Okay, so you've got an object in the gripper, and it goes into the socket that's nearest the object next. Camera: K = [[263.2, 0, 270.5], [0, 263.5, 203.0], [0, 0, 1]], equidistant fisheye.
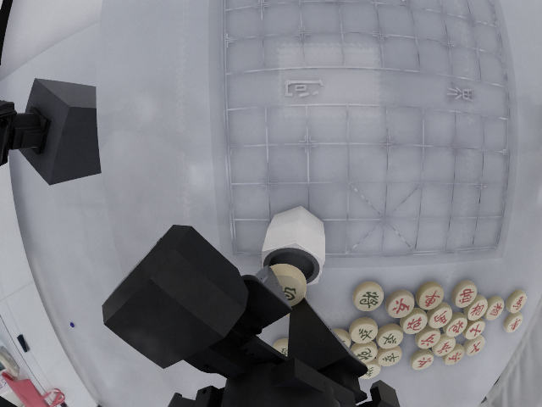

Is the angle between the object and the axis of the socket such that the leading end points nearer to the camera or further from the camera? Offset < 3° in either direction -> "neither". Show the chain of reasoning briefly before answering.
If it were straight, the object would be seen about 50° from end-on
It's seen about 40° from end-on
Its back end leans 50 - 40 = 10° nearer to the camera, so its leading end points further from the camera
Final answer: further
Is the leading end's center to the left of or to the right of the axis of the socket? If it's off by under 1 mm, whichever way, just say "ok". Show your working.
Leading end at [283, 280], socket at [291, 268]
Gap along the axis ≈ 16.4 mm
Pushed straight in, it lands at [285, 265]
Its miss has a component of 6.1 px to the left
Scale that way ≈ 1.2 px/mm
Offset = 6.1 / 1.2 = 5.1 mm
Final answer: left
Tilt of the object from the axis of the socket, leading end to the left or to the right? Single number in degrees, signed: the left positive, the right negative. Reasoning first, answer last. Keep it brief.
Leading end at [283, 280]
10 mm back along its center line: [282, 289]
If it were straight, that would be at [281, 290]
The difference has a component of 0.5 px to the right
At about 1.32 px/mm, that's 0.5 / 1.32 = 0.4 mm
Its back end leans asin(0.4 / 10) = 2° that way, so its leading end points to the left
Final answer: 2
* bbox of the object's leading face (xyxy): [261, 262, 305, 296]
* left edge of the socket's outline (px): [268, 265]
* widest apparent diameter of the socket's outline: 46 px
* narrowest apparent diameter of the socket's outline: 31 px
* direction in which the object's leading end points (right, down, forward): [0.10, -0.39, 0.91]
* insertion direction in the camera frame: [0.15, -0.55, 0.82]
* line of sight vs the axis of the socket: 48°
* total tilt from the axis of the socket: 10°
